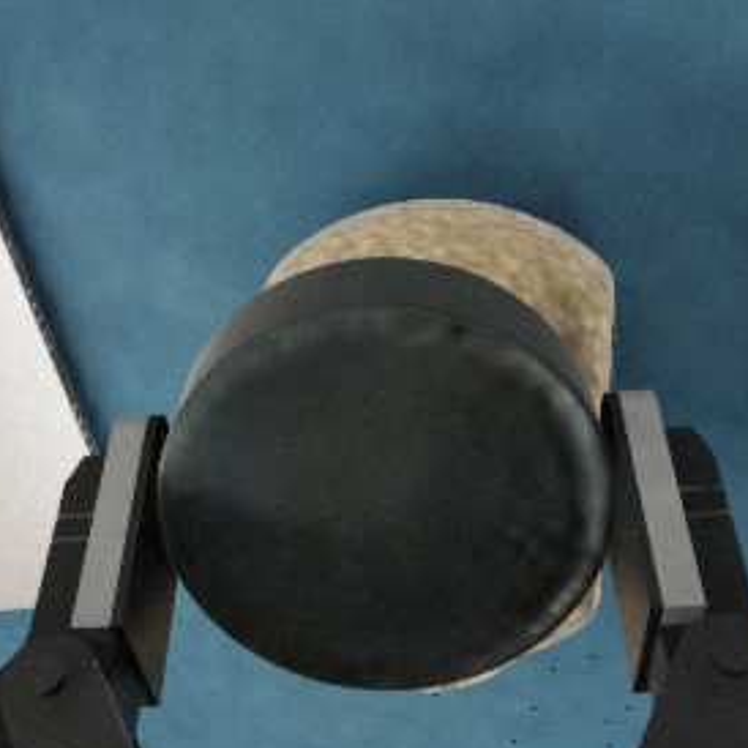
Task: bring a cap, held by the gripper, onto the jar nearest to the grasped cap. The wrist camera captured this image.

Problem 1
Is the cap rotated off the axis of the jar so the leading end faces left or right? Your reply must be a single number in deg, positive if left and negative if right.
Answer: 11
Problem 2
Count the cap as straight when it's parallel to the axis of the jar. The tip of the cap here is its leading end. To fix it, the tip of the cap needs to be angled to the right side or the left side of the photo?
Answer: It needs to be angled to the right side.
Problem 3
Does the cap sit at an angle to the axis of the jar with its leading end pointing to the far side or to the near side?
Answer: far side
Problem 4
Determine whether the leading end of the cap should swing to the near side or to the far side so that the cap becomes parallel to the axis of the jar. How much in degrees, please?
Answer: near side, 3 deg
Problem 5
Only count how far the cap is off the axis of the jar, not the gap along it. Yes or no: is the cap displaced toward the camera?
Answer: Yes
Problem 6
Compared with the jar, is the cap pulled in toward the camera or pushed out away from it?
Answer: Pulled in
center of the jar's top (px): [393, 572]
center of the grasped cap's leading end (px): [385, 451]
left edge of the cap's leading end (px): [182, 397]
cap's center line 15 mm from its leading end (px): [384, 505]
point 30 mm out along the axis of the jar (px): [353, 692]
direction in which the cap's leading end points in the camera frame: [0.05, -0.45, 0.89]
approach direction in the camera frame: [0.24, -0.44, 0.86]
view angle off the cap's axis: 31 deg
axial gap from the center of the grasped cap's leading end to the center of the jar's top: 8 mm
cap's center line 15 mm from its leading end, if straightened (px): [364, 504]
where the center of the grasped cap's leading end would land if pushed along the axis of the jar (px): [394, 428]
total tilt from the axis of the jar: 11 deg
